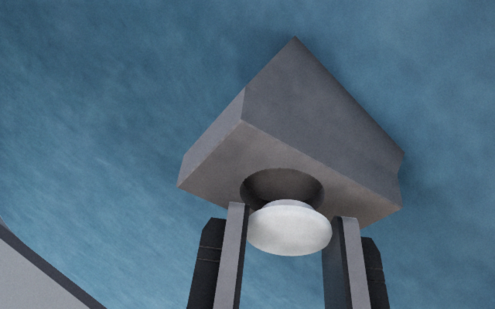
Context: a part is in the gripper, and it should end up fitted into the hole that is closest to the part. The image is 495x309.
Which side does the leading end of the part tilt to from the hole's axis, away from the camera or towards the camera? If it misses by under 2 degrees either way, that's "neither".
neither
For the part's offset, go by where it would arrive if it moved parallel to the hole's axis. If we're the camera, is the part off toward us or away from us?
toward us
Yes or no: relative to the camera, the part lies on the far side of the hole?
No
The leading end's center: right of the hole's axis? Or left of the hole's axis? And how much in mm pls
2 mm right
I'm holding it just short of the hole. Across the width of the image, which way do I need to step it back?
To the left.
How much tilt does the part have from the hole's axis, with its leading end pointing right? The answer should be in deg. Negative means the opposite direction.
0
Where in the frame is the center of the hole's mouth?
x=281, y=194
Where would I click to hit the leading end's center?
x=288, y=214
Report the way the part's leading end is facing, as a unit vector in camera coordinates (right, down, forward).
[0.09, -0.77, 0.63]
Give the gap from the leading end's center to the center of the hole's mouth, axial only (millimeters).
10
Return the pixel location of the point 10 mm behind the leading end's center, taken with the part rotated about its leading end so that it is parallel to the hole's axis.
x=287, y=240
